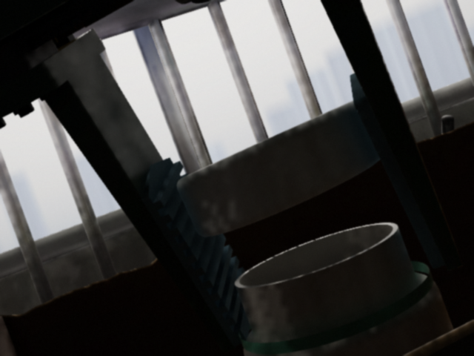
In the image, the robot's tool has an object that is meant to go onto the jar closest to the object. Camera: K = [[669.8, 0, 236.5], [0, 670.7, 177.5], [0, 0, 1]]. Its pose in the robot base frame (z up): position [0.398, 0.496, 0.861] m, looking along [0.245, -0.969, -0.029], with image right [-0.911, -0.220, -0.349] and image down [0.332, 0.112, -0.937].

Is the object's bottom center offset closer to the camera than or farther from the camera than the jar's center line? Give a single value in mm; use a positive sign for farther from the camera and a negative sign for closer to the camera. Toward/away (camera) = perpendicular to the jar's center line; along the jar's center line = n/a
2
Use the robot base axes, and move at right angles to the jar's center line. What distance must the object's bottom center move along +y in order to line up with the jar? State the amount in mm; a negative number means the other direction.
2
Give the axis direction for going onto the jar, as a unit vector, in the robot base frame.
[0.00, 0.00, -1.00]
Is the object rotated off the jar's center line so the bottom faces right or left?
right
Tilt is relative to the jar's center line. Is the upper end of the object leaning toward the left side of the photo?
Yes
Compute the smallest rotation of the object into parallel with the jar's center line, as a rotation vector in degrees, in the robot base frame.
[1, -4, 0]
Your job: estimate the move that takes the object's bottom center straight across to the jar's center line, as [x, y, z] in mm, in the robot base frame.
[-0.9, 1.7, 0.0]
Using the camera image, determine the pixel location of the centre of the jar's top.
(314, 253)
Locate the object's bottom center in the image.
(291, 196)
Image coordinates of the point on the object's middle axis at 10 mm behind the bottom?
(275, 160)
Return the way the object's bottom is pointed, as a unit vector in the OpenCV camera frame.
[0.41, 0.91, 0.03]
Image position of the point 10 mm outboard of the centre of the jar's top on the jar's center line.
(301, 216)
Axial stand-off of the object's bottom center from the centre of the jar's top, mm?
15 mm
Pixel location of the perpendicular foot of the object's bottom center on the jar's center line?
(293, 196)
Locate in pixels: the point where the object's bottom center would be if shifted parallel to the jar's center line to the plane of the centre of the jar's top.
(312, 253)
